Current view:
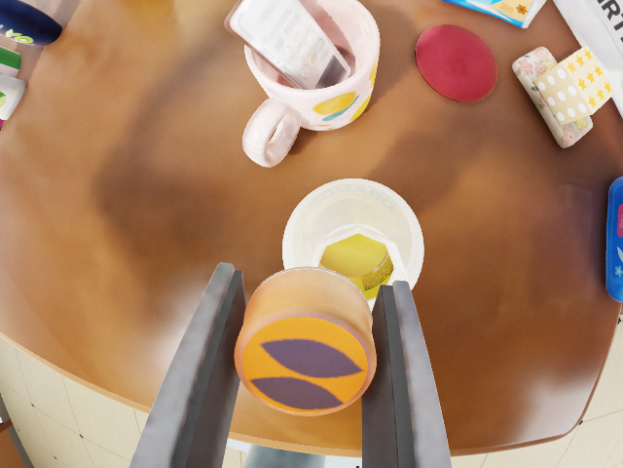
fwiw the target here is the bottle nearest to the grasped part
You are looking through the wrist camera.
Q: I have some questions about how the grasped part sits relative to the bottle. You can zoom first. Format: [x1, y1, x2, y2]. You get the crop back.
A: [120, 150, 420, 450]
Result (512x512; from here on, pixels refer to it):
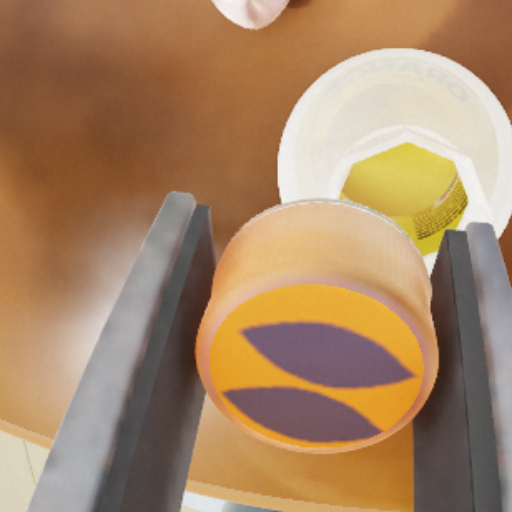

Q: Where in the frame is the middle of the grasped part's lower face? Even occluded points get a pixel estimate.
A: (322, 297)

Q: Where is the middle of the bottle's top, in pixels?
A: (406, 221)

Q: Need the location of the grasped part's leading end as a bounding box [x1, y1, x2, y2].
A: [216, 196, 429, 379]

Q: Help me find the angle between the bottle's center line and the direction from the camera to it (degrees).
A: 14°

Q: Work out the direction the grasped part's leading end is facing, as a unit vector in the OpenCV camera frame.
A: [0.04, -0.24, 0.97]

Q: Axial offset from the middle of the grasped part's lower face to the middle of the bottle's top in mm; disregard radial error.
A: Unclear when looking along the axis: about 2 to 13 mm. A look from the side would help.

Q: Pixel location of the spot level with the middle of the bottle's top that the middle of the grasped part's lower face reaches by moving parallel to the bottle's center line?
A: (326, 284)

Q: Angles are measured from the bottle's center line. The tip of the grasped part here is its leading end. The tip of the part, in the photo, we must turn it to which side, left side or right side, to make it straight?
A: right

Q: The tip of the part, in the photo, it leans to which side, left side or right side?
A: left

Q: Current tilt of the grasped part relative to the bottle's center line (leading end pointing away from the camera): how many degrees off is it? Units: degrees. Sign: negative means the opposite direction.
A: -8

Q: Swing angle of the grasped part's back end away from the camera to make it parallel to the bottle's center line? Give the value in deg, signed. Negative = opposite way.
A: -8

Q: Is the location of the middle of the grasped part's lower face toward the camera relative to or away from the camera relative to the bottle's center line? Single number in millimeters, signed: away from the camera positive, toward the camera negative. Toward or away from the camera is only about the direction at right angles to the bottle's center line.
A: 12.7

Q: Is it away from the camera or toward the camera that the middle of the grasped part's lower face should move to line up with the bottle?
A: Toward

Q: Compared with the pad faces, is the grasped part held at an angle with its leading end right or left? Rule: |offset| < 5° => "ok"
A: ok
